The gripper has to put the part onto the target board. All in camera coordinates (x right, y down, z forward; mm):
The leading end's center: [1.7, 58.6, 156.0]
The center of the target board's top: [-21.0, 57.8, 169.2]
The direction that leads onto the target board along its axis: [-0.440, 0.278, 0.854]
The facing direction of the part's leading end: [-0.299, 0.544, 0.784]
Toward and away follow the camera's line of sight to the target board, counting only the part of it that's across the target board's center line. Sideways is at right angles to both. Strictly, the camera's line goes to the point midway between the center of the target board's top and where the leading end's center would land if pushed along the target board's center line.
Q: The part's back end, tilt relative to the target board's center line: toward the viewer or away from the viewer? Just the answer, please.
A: toward
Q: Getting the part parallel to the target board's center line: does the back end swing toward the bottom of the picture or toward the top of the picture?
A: down
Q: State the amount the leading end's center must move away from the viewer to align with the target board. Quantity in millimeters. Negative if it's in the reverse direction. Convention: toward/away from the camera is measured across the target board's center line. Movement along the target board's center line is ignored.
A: -15.3
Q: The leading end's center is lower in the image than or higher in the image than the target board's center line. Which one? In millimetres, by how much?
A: 3.7 mm lower
